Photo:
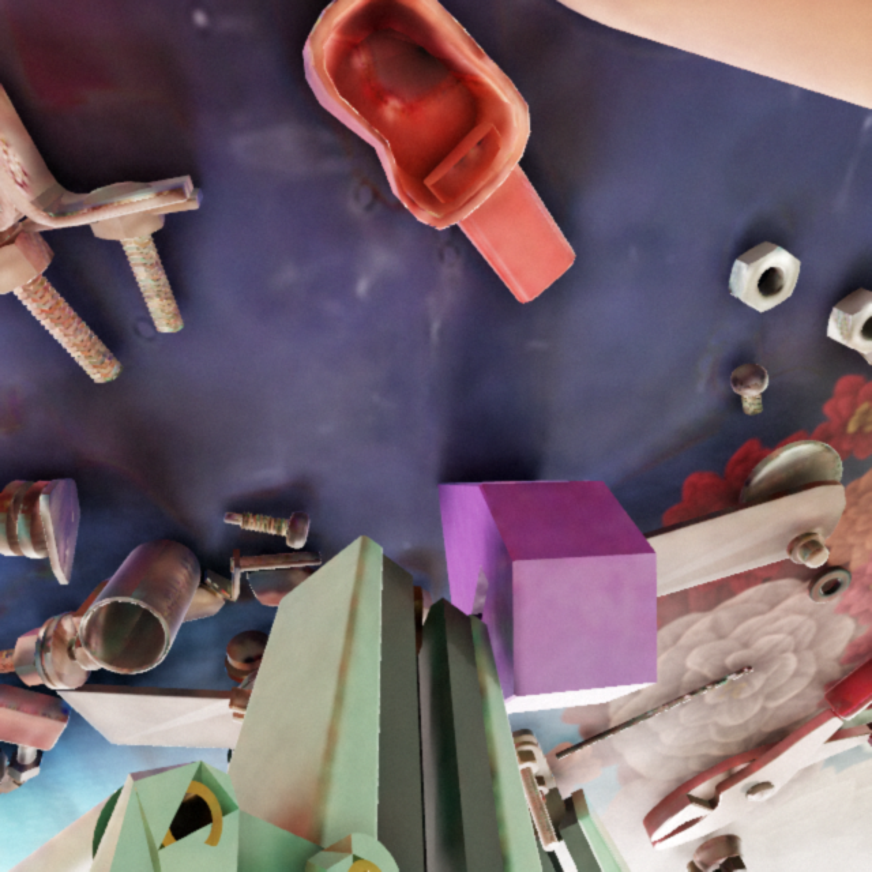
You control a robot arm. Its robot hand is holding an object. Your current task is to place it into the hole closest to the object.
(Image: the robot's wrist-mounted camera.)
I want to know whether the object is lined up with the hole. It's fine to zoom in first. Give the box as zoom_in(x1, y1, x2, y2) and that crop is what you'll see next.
zoom_in(370, 540, 550, 720)
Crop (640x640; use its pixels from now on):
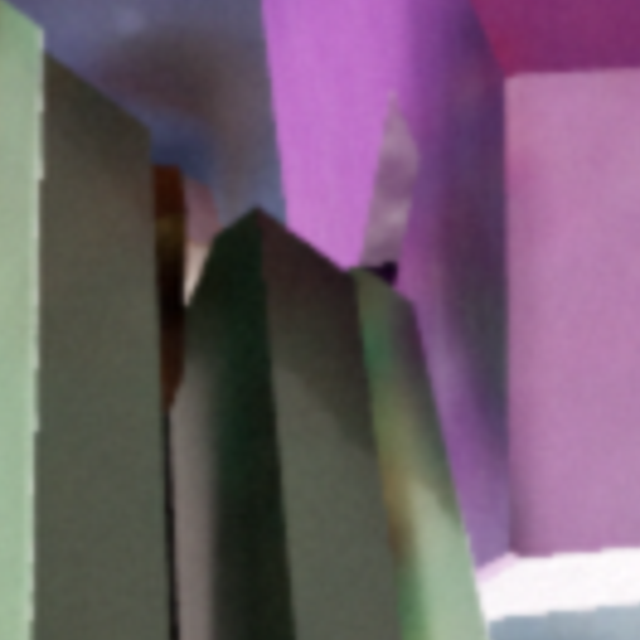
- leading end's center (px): (180, 290)
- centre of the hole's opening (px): (387, 215)
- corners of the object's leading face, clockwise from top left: (177, 158), (188, 221), (183, 420), (173, 354)
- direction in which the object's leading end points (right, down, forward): [0.99, -0.03, 0.13]
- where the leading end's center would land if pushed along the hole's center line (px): (437, 271)
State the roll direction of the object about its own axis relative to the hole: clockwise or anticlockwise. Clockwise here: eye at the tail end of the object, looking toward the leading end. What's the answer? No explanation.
anticlockwise
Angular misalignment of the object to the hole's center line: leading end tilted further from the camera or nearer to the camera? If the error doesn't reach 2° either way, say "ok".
nearer
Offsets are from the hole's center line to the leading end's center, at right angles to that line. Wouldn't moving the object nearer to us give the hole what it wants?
No
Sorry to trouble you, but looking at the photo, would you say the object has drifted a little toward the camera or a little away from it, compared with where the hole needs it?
toward
